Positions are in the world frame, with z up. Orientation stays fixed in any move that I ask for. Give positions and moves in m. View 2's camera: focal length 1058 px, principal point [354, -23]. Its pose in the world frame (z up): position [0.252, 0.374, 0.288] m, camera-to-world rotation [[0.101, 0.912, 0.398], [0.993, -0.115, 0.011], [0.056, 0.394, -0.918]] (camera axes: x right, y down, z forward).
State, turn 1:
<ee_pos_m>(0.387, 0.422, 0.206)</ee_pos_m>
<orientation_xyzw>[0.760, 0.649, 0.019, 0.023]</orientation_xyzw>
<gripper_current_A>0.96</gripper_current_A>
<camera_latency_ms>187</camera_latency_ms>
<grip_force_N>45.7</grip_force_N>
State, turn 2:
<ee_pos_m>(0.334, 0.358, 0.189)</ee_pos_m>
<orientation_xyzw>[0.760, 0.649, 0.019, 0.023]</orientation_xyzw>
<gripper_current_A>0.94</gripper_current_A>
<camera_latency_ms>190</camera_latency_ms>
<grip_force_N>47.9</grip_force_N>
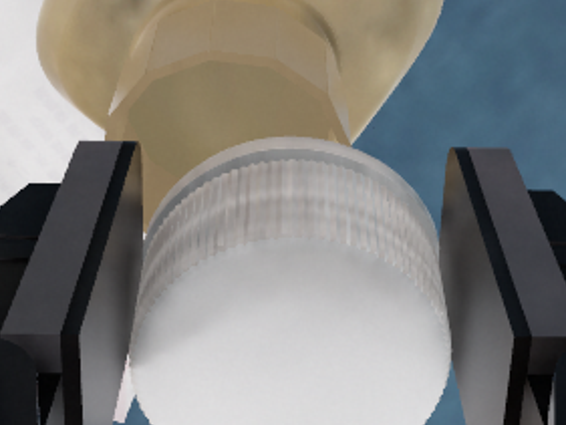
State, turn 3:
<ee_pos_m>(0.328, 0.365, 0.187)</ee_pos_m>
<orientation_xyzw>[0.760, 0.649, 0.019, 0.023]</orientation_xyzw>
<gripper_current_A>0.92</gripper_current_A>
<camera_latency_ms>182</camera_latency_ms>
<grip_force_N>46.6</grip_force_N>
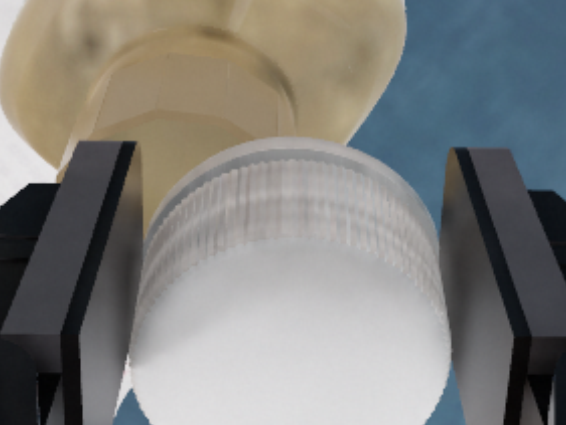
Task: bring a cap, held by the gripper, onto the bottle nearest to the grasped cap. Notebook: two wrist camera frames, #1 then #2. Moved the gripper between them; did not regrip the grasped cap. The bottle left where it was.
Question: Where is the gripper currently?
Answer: (0.328, 0.365, 0.187)
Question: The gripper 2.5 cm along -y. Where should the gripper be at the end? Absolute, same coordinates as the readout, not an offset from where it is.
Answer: (0.328, 0.340, 0.187)
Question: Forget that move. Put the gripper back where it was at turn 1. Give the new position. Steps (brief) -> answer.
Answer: Now at (0.328, 0.365, 0.187)
Move by (0.059, 0.057, 0.019)
x: 0.328 + 0.059 = 0.387
y: 0.365 + 0.057 = 0.422
z: 0.187 + 0.019 = 0.206
Answer: (0.387, 0.422, 0.206)
